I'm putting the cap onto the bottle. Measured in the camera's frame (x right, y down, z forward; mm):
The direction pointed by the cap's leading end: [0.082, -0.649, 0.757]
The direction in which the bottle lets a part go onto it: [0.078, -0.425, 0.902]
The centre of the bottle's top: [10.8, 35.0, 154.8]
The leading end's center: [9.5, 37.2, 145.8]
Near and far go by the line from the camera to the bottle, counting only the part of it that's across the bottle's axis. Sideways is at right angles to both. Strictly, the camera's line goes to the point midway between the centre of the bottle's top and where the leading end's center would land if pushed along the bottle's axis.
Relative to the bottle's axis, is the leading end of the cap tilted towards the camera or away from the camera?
Towards
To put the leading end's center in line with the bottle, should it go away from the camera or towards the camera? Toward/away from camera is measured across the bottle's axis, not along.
Away
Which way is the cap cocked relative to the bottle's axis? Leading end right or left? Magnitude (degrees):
0°
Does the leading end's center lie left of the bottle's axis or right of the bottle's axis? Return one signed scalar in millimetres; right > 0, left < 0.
-0.6
